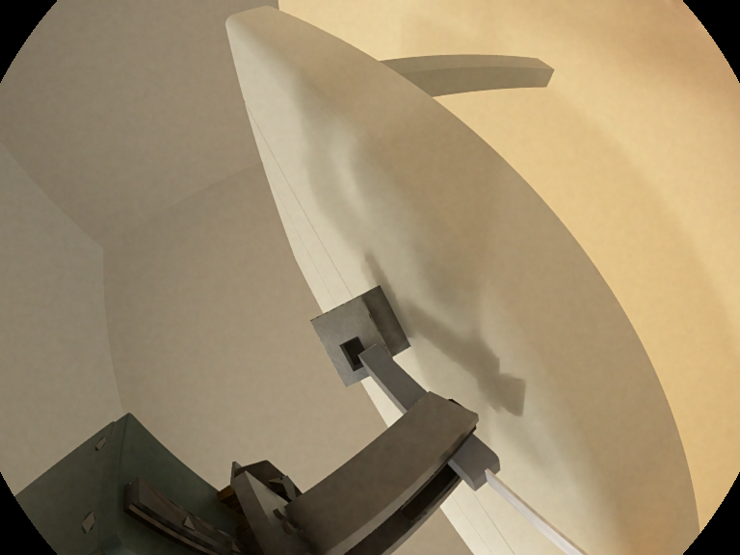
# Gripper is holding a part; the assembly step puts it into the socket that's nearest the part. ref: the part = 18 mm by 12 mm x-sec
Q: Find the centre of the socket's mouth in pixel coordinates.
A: (355, 354)
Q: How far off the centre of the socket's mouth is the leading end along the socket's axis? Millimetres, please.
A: Hard to tell from nearly end-on: about 0 to 15 mm. A look from the side would help.
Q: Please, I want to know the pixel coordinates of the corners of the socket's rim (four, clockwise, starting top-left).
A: (339, 345), (357, 336), (371, 362), (353, 371)
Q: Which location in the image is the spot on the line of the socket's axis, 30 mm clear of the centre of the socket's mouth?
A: (352, 367)
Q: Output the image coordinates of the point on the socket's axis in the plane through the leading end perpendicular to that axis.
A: (355, 356)
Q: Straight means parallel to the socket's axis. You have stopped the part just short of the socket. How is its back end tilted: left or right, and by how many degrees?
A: Right, 24.1°
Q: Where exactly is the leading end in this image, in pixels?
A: (370, 357)
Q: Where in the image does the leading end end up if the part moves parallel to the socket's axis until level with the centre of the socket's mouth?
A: (370, 355)
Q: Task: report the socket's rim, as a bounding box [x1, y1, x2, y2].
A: [339, 336, 371, 371]
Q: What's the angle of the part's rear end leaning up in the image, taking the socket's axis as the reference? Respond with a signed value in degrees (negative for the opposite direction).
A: -15.6
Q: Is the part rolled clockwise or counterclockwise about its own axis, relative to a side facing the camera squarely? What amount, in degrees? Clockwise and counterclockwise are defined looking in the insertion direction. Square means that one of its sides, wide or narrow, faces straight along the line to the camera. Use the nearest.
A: 11.3° clockwise
